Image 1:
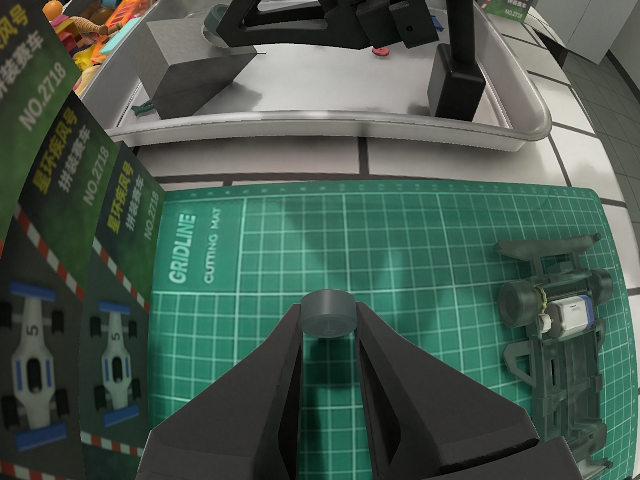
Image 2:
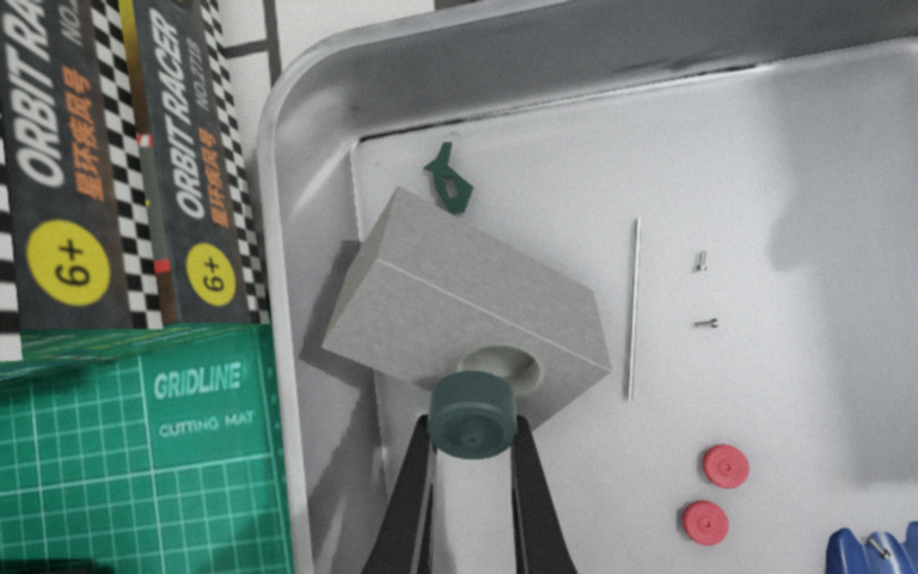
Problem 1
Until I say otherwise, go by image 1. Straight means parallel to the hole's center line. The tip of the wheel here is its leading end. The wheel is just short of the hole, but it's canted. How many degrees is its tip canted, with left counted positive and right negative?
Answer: -4°
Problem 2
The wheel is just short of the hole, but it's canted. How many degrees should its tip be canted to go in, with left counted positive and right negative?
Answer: +4°
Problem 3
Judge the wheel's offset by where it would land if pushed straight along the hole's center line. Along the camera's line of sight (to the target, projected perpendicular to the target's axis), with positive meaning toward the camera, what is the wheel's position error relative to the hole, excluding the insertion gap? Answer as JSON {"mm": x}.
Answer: {"mm": 6.4}
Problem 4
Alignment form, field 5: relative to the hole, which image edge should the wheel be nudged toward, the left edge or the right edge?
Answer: Right edge
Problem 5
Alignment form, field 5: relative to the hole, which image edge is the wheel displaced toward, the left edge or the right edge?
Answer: Left edge
